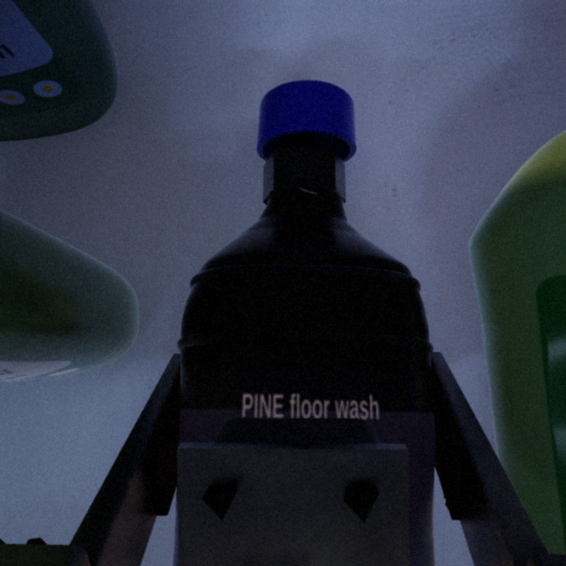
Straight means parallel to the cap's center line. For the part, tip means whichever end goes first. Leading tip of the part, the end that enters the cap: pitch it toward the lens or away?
Toward the lens
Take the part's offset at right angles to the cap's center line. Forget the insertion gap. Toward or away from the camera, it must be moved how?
Toward the camera
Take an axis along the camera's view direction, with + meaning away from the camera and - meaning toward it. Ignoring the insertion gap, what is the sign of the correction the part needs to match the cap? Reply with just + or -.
-
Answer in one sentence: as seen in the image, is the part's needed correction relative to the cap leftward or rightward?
Its needed correction is rightward.
